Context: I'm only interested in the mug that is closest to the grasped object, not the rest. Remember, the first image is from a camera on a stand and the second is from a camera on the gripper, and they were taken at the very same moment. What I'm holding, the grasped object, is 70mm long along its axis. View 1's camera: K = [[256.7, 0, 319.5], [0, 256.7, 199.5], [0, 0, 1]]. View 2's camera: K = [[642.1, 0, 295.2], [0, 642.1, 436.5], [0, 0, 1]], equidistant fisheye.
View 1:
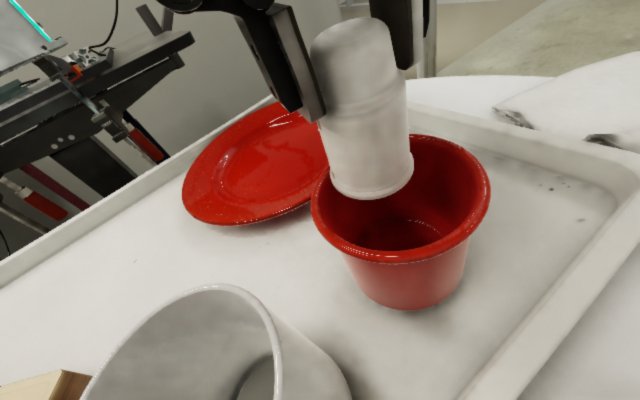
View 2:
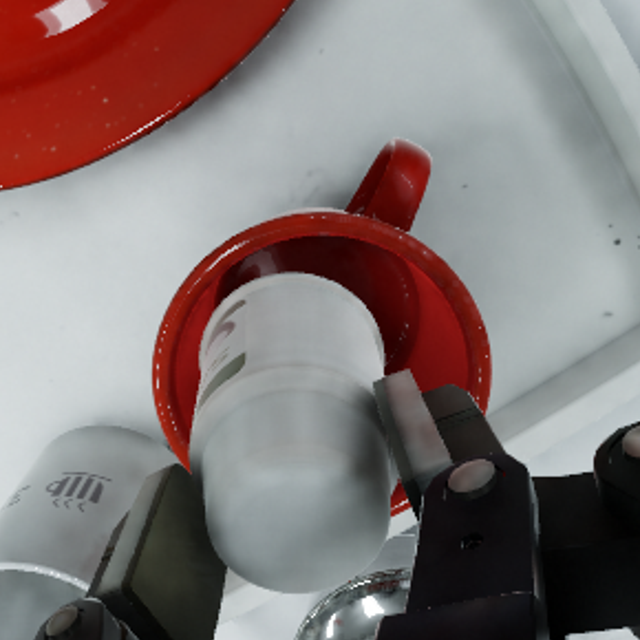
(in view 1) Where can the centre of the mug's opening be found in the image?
[390, 184]
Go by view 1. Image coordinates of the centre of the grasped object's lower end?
[370, 168]
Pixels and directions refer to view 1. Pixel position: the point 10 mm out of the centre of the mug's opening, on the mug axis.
[387, 170]
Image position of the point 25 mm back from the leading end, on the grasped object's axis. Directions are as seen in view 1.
[364, 132]
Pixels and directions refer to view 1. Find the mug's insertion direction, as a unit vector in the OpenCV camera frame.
[0.31, 0.66, 0.68]
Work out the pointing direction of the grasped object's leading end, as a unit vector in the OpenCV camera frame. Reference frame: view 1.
[0.27, 0.61, 0.74]
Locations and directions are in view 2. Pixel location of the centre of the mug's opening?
[323, 389]
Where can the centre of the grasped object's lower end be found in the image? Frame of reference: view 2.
[292, 359]
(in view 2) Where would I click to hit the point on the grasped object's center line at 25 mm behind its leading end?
[293, 404]
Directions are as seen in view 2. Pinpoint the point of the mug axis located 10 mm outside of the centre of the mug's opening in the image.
[324, 404]
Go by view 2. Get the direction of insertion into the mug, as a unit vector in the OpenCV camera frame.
[0.01, -0.43, 0.90]
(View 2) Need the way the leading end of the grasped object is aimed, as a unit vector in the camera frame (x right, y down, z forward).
[-0.02, -0.50, 0.87]
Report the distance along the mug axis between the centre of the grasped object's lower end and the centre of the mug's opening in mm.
5.5 mm
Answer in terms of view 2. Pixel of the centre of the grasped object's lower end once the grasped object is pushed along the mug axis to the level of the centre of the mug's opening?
[292, 352]
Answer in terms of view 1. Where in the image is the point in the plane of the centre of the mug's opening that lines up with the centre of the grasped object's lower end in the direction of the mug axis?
[372, 175]
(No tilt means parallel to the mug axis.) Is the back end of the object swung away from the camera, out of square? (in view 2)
Yes
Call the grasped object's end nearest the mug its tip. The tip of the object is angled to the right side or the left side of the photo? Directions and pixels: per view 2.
It is angled to the left side.
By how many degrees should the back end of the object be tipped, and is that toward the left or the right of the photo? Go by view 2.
2°, toward the left.
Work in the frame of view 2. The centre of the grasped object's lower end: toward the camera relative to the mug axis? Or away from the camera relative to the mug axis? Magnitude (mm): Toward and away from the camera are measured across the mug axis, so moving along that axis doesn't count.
10.3 mm toward
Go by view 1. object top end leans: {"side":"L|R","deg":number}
{"side":"R","deg":2}
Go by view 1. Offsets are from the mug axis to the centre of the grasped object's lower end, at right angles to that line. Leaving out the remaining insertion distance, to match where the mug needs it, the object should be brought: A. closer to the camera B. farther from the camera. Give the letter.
A
